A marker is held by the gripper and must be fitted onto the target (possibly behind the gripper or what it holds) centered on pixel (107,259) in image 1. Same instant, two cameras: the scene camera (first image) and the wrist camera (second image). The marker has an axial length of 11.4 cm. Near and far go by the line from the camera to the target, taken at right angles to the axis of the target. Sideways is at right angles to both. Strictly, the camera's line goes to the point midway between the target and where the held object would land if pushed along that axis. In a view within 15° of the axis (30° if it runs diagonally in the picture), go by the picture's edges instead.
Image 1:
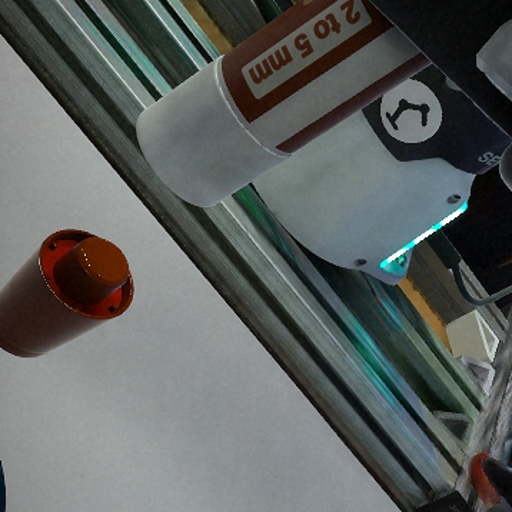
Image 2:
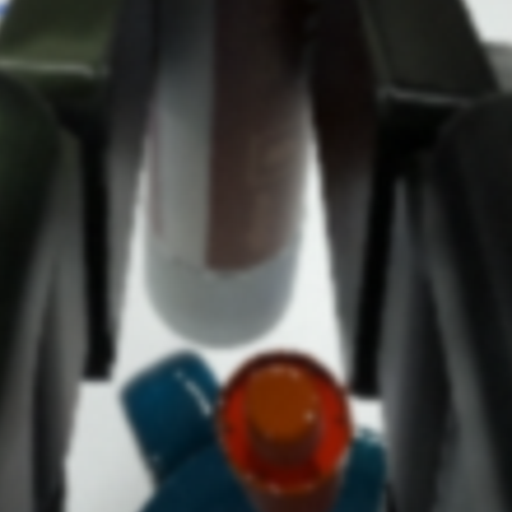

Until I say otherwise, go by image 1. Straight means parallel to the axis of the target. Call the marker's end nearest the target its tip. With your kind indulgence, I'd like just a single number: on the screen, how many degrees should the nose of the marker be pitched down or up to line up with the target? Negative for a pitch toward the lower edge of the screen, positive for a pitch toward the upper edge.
-4°
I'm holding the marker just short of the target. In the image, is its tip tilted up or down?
Up
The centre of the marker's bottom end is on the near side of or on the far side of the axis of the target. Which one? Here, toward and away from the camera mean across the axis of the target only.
near side
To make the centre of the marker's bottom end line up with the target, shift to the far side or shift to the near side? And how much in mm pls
far side, 3.0 mm
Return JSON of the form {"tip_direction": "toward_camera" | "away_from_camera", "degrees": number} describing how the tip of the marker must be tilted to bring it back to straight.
{"tip_direction": "away_from_camera", "degrees": 6}
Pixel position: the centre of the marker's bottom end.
(180, 159)
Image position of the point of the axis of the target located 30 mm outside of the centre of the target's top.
(215, 175)
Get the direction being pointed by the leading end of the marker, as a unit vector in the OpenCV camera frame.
[-0.84, 0.45, 0.30]
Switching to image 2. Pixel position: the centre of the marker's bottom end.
(219, 275)
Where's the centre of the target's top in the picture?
(281, 401)
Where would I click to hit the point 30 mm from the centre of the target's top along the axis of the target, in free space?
(265, 292)
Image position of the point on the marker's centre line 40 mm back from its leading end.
(230, 63)
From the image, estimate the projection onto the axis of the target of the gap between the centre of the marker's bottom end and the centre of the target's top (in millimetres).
29.0 mm
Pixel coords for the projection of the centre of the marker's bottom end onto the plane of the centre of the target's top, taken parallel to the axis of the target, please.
(239, 380)
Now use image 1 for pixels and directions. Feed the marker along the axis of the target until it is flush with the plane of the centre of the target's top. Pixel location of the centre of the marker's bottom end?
(75, 244)
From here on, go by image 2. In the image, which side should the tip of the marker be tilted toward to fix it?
Right
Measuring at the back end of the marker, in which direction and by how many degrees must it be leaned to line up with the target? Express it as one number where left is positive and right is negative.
+7°
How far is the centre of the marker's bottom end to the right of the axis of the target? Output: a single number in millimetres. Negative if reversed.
-5.1
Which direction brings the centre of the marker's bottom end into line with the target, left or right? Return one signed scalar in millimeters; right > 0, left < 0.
5.1
